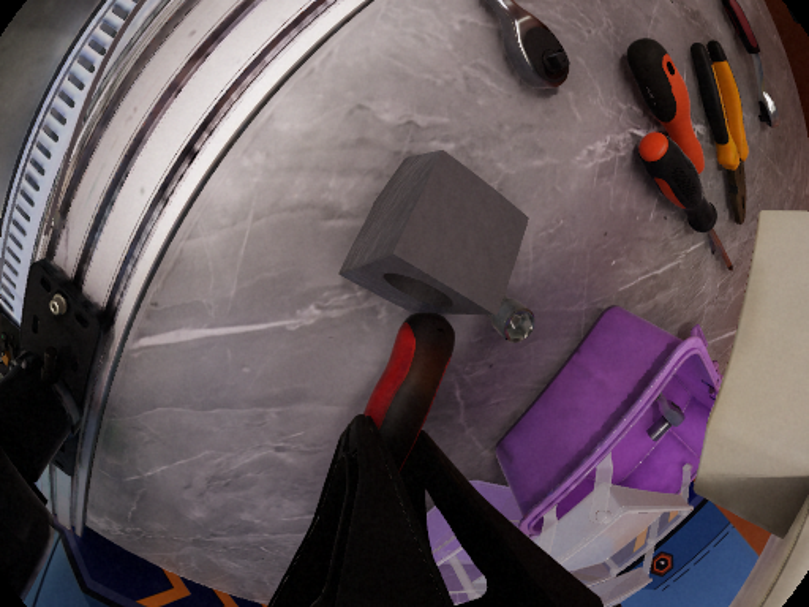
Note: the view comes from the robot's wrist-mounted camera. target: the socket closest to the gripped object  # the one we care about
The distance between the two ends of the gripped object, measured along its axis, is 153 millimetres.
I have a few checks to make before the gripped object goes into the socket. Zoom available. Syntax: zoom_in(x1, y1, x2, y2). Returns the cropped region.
zoom_in(330, 220, 580, 470)
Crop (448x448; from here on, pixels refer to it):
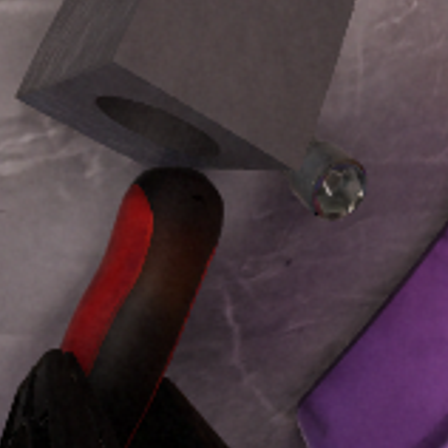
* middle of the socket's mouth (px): [157, 128]
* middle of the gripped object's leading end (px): [189, 173]
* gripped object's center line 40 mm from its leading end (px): [109, 367]
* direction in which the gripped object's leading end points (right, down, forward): [0.38, -0.89, 0.25]
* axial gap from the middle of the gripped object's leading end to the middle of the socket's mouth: 4 mm
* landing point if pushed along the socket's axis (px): [197, 154]
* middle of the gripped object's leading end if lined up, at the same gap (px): [149, 147]
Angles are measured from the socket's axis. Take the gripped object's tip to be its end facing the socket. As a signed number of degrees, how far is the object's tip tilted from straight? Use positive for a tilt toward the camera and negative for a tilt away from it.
-3°
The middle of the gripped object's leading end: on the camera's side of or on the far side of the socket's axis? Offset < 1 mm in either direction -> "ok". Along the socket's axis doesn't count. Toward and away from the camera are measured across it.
far side
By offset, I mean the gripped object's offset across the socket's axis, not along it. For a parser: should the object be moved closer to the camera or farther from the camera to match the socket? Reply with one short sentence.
It should be moved closer to the camera.
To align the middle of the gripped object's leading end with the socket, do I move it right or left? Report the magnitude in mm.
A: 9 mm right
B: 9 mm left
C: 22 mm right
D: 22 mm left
B
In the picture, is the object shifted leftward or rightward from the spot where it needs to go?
It's shifted rightward.
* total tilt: 3°
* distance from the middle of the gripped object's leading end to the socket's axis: 11 mm
